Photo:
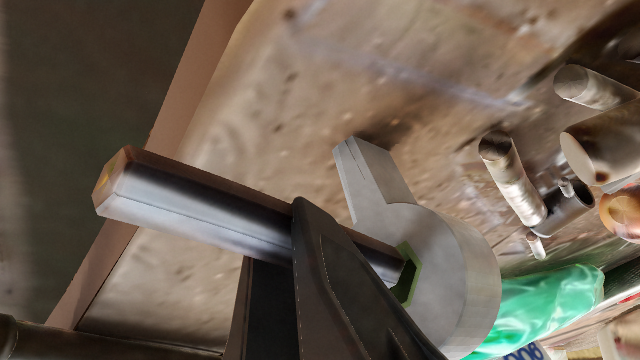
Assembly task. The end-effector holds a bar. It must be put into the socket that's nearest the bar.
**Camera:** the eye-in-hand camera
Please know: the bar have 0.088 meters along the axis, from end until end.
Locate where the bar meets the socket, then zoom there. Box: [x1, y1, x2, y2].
[230, 150, 440, 360]
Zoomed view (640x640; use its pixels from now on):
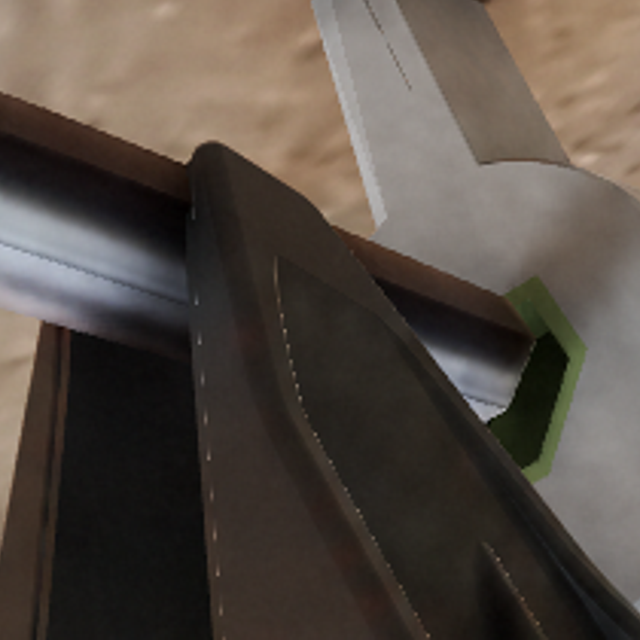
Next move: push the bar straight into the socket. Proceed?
Not yet. Swing the bar's back end 5.9° down in the image and 3.3° toward the camera, pivoting on its leading end. Move the bar 2.5 mm down in the image. Then slide it straight in.
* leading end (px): (486, 372)
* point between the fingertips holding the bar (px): (190, 225)
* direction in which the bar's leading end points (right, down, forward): [0.68, 0.31, 0.67]
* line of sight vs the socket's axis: 34.2°
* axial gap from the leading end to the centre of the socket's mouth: 2.2 mm
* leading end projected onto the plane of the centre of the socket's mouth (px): (499, 374)
